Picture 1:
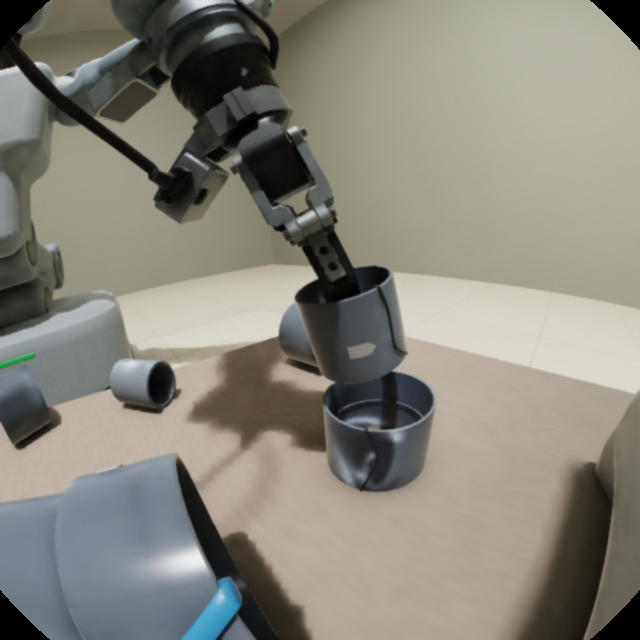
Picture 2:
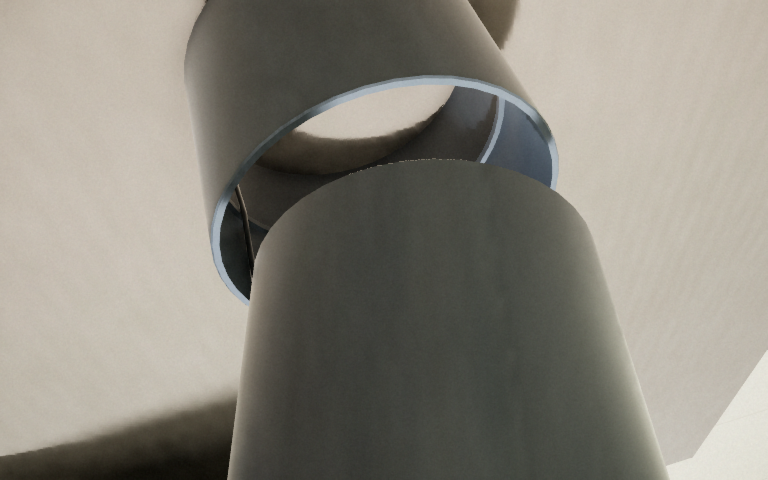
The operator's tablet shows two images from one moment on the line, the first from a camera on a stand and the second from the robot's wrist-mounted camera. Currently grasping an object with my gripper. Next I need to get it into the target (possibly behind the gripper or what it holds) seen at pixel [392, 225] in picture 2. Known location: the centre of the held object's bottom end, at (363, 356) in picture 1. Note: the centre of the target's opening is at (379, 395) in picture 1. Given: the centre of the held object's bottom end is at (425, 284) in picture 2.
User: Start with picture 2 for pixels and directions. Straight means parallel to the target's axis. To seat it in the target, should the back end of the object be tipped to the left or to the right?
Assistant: right
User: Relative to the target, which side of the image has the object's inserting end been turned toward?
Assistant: Right
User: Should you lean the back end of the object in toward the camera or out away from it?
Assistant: away
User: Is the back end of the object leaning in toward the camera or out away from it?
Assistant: toward
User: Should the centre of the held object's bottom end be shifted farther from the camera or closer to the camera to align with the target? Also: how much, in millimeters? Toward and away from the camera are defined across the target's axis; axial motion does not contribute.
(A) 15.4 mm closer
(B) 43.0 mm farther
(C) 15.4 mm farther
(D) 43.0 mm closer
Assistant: C
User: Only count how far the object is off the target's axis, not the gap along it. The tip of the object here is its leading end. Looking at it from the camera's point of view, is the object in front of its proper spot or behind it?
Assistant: front
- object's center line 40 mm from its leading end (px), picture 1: (351, 310)
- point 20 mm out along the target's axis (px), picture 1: (380, 373)
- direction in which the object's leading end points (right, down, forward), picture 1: [0.29, 0.88, 0.38]
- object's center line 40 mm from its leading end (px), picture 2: (441, 466)
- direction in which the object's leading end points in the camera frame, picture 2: [-0.03, -0.73, 0.68]
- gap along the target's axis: 30.4 mm
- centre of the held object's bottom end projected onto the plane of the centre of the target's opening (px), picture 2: (385, 183)
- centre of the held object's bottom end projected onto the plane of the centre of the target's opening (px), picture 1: (363, 390)
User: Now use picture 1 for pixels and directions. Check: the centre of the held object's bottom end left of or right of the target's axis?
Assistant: left
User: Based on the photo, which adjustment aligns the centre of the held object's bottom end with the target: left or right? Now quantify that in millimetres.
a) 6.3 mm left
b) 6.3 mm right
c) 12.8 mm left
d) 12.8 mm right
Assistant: d
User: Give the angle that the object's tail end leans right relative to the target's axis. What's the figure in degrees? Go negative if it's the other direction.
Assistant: -12
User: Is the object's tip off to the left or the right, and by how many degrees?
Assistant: The right, 12°
